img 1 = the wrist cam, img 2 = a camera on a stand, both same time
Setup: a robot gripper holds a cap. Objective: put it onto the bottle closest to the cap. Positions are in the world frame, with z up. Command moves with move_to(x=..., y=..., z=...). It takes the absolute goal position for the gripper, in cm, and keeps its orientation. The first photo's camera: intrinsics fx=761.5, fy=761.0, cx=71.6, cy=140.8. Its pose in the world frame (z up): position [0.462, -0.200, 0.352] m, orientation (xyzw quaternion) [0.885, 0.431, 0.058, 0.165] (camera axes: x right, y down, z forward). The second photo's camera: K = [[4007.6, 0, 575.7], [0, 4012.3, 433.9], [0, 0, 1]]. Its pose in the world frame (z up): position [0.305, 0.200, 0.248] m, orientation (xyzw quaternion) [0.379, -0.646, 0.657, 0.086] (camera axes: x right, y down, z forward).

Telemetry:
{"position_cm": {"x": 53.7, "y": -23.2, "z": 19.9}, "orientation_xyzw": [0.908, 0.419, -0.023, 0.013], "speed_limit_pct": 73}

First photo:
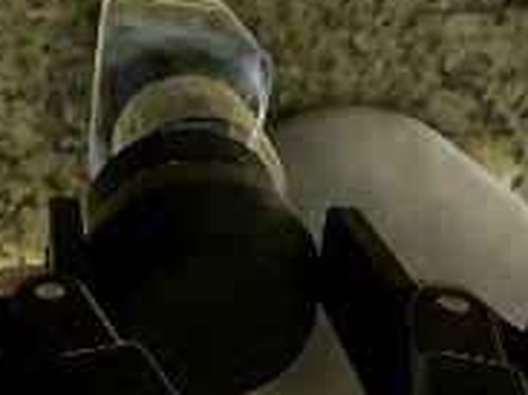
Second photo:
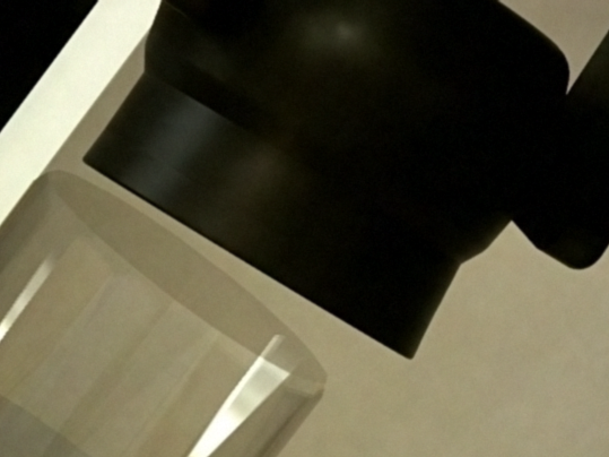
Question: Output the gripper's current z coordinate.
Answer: 19.9 cm
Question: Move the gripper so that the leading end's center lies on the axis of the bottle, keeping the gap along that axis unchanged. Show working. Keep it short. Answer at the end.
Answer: Now at {"x": 53.7, "y": -23.2, "z": 19.9}
Move by {"x": 0.3, "y": 0.5, "z": 0.0}
x: 53.7 + 0.3 = 54.0
y: -23.2 + 0.5 = -22.7
z: 19.9 + 0.0 = 19.9
So: move_to(x=54.0, y=-22.7, z=19.9)
